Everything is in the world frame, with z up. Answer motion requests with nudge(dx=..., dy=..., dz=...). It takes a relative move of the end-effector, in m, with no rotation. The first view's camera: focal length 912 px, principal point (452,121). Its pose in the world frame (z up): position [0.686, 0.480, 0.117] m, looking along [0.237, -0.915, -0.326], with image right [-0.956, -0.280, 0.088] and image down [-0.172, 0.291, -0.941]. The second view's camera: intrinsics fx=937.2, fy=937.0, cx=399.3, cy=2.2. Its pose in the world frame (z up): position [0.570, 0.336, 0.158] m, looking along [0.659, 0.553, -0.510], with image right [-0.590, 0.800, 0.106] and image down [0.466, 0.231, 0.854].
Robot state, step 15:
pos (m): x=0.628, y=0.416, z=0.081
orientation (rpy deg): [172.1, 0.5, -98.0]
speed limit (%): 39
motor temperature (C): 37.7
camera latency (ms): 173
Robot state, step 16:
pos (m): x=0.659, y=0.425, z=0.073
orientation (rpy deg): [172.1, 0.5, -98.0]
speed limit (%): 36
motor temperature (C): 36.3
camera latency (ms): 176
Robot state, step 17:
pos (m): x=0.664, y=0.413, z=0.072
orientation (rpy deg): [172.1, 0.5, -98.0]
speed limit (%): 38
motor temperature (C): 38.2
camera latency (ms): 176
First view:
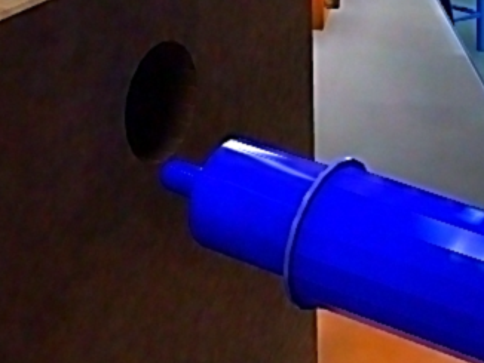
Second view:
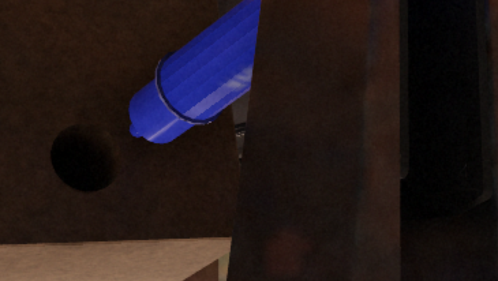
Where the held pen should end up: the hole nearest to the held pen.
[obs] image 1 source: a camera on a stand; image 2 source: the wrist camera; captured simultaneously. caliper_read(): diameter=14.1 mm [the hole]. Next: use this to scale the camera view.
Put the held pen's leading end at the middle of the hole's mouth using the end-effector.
nudge(dx=0.005, dy=-0.007, dz=0.005)

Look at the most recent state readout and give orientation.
[172.1, 0.5, -98.0]
